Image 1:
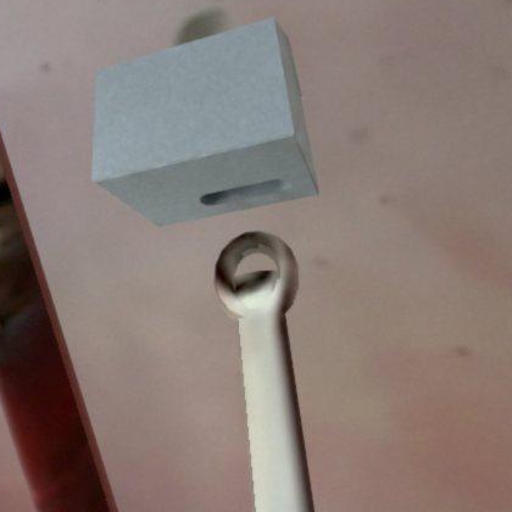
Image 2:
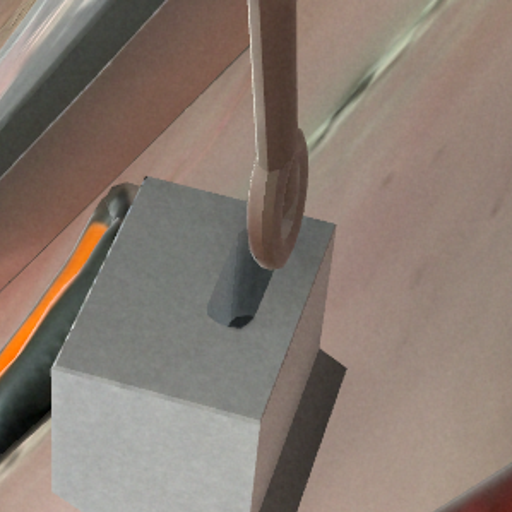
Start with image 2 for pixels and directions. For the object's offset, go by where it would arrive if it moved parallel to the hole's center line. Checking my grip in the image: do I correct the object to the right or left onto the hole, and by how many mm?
Left, 6.6 mm

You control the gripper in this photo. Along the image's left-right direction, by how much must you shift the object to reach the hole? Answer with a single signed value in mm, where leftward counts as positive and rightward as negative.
+6.6 mm

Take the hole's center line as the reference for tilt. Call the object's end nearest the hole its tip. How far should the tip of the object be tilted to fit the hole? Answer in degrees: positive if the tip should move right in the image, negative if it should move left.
-6°

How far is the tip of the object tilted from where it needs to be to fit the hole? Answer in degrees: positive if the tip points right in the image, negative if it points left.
+6°

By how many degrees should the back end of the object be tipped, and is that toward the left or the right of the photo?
6°, toward the right.

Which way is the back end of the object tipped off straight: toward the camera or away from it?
The back end is tipped away from the camera.

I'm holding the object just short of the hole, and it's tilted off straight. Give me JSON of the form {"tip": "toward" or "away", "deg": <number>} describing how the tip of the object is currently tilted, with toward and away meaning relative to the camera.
{"tip": "toward", "deg": 3}

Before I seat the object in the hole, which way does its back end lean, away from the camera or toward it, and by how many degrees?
Away from the camera, by 3 degrees.

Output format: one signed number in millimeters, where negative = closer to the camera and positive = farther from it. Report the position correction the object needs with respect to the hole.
3.1

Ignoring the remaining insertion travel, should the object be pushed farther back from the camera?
Yes.

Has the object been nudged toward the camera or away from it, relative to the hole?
Toward it
